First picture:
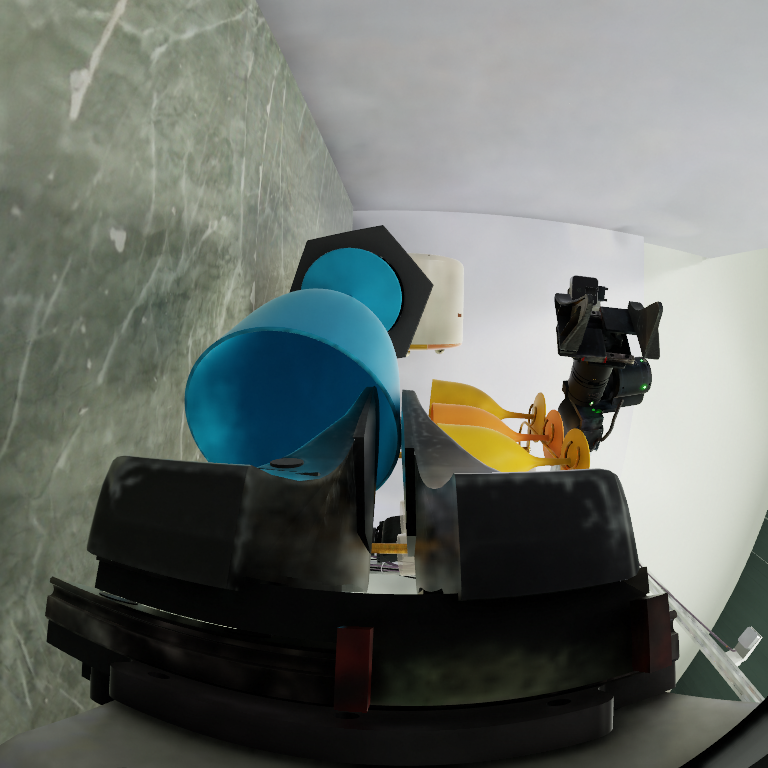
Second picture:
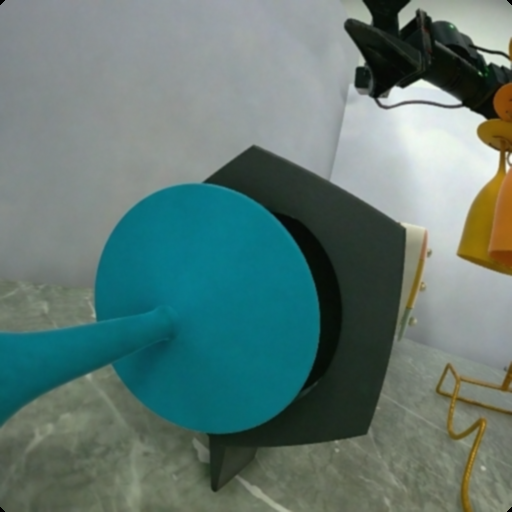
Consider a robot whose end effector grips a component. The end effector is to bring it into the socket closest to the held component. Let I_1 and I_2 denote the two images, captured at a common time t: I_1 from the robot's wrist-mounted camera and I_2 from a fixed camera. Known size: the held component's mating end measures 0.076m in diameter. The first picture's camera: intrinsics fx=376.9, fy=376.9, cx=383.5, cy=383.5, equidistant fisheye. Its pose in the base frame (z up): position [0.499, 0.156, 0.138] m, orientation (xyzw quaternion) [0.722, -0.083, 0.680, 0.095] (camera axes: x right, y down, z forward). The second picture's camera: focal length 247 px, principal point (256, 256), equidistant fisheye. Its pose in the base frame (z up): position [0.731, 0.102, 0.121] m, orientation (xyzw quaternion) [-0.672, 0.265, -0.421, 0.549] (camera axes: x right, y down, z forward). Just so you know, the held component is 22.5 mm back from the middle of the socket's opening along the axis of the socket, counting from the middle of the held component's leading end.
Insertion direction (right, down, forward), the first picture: [0.06, -0.25, 0.97]
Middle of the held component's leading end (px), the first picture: (350, 297)
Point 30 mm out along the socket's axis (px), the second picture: (163, 316)
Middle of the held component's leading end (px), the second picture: (181, 317)

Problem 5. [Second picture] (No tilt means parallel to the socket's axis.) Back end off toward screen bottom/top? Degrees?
Toward screen bottom, 8°

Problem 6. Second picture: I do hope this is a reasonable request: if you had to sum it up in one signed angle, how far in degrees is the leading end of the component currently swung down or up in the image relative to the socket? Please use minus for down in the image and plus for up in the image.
+8°
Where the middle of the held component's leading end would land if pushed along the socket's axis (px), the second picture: (228, 311)
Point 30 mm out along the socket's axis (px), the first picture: (350, 298)
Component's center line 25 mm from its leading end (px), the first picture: (345, 308)
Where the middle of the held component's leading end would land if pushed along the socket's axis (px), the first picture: (354, 296)
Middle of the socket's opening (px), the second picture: (230, 309)
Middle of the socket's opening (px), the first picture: (356, 297)
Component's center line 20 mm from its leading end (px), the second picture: (134, 333)

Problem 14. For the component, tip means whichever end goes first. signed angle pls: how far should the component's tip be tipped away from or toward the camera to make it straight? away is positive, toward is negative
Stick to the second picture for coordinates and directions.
-14°

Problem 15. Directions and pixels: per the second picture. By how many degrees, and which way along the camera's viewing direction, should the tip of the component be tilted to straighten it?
14° toward the camera
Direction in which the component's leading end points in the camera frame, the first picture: [0.07, -0.50, 0.86]

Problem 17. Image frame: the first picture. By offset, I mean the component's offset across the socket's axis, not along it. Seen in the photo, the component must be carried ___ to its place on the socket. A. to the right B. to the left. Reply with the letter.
A

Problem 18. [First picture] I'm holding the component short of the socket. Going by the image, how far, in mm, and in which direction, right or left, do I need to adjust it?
1.1 mm, right
